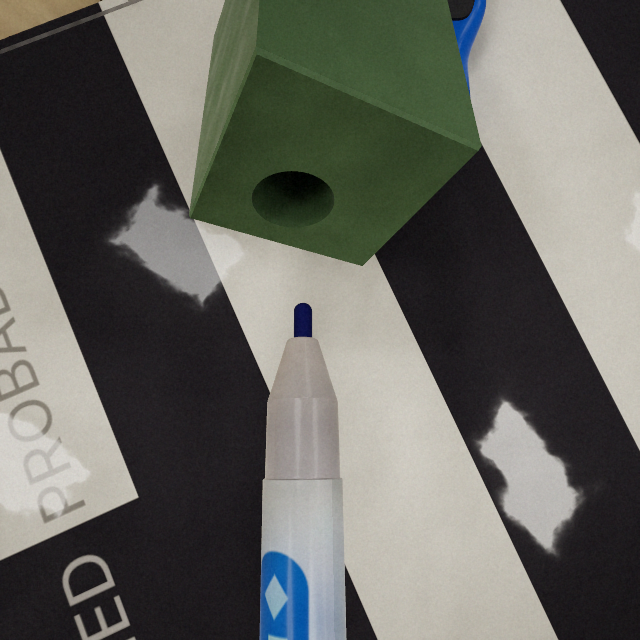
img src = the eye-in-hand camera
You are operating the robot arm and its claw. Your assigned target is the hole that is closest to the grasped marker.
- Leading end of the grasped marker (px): (303,303)
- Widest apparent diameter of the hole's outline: 83 px
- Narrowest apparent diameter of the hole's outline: 56 px
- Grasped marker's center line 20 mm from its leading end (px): (303,460)
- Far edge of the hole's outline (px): (293,227)
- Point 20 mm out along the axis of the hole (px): (291,337)
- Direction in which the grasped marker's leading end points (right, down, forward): [-0.01, -0.96, 0.28]
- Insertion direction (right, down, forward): [-0.01, -0.88, 0.47]
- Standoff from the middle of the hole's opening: 12.0 mm
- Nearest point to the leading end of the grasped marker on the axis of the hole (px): (292,277)
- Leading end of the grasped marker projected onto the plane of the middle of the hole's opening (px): (303,231)
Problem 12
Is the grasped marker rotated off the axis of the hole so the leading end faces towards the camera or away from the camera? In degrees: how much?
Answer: 11 degrees towards
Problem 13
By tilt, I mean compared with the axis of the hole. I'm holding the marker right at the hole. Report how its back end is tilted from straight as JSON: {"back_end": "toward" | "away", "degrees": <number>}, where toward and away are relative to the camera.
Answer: {"back_end": "away", "degrees": 11}
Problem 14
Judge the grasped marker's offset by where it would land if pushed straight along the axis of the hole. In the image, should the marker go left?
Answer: Yes
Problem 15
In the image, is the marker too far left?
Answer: No
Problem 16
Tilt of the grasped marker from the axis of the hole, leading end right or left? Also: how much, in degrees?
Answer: 0 degrees
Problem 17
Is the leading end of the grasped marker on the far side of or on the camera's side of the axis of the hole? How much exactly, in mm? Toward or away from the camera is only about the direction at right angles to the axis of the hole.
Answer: 6.3 mm to the far side
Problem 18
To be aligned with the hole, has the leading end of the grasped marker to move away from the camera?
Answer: No
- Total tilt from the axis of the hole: 11 degrees
